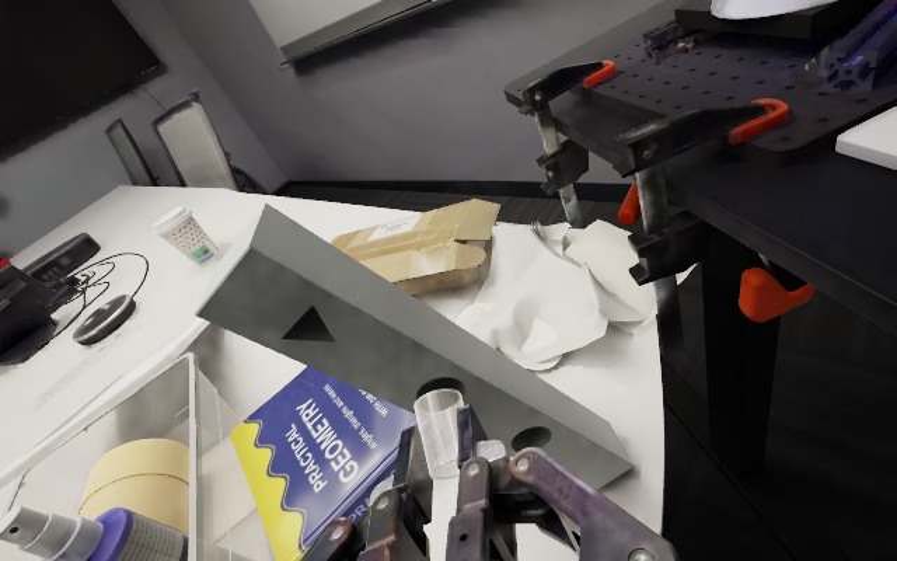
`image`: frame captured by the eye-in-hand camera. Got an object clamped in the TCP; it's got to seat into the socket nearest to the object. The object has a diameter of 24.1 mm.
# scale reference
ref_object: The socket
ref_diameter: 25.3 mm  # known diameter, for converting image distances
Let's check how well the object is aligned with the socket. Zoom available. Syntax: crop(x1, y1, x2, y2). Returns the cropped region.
crop(350, 330, 520, 500)
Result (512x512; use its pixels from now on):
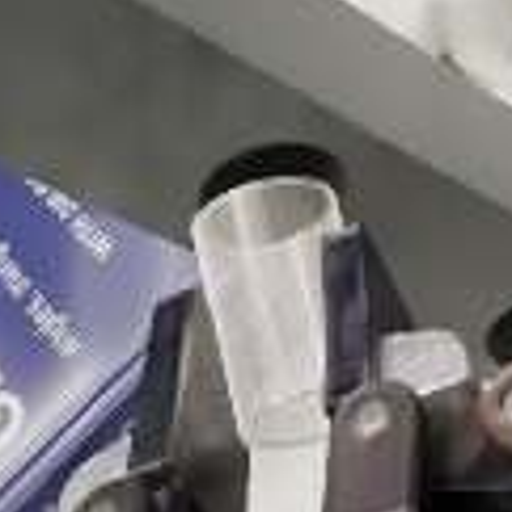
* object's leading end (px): (264, 214)
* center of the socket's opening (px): (273, 195)
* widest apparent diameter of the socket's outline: 152 px
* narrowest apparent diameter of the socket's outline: 97 px
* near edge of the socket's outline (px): (263, 145)
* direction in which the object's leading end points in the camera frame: [-0.23, -0.72, 0.66]
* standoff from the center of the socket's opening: 3.4 mm
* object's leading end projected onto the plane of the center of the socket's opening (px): (261, 198)
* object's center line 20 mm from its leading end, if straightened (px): (286, 318)
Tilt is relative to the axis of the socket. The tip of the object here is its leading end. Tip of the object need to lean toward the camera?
No
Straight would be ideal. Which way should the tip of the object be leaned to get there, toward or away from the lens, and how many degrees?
Away from the lens, 12.2°
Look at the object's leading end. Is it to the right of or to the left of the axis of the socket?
left
